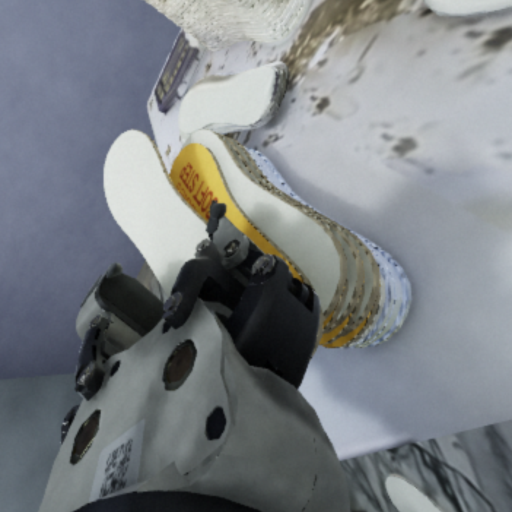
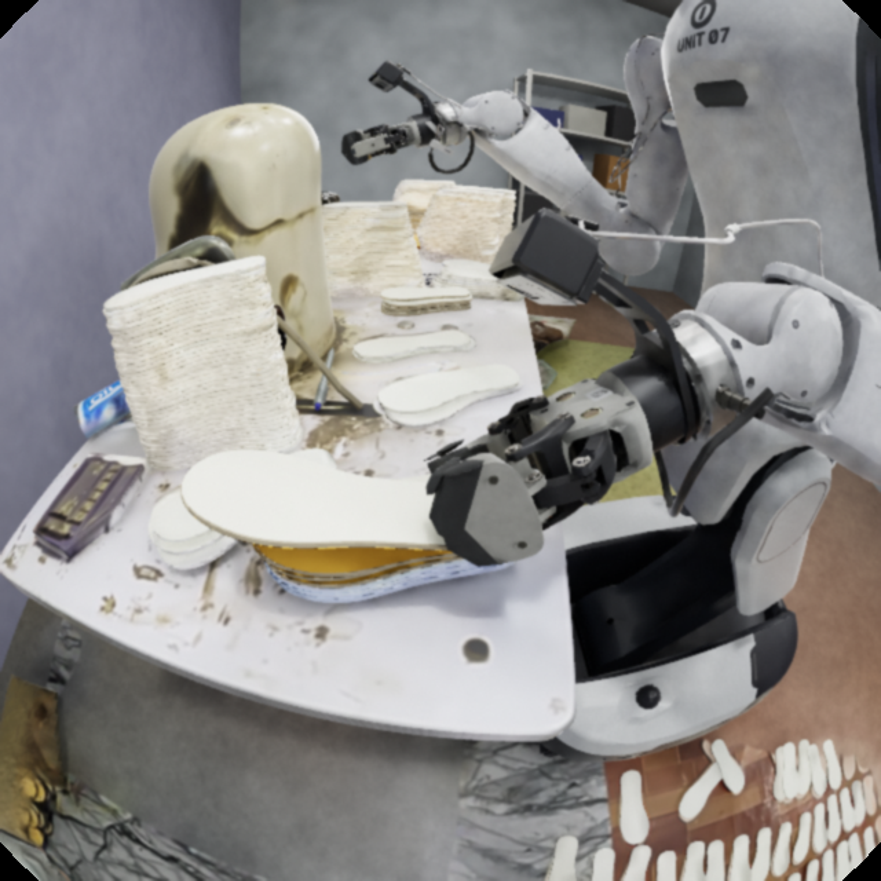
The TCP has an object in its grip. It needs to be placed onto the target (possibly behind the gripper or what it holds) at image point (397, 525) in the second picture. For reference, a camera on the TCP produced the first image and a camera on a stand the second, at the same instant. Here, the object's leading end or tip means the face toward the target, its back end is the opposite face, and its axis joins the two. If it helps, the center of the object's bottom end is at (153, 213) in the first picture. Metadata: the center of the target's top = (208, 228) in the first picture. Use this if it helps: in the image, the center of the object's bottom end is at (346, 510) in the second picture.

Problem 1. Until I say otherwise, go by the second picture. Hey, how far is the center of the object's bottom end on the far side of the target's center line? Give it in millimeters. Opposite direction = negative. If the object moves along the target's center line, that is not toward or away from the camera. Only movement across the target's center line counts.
-10

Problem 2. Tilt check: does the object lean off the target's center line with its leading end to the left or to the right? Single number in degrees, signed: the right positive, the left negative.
-15

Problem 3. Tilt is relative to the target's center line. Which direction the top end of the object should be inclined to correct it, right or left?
It should be inclined to the left.

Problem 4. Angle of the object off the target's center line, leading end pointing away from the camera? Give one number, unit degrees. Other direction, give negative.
-7

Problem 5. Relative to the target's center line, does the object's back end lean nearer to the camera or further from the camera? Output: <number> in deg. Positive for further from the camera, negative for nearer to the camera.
7
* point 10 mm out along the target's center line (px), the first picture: (197, 226)
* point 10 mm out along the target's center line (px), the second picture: (396, 515)
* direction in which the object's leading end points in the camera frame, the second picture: [-0.24, 0.84, 0.49]
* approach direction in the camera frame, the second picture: [-0.02, 0.76, 0.64]
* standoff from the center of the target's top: 32 mm
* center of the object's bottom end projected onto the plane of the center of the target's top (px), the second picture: (353, 544)
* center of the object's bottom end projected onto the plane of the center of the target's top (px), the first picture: (188, 219)

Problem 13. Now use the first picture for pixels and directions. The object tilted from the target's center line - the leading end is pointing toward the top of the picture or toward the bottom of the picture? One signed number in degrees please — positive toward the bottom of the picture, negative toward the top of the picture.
-1
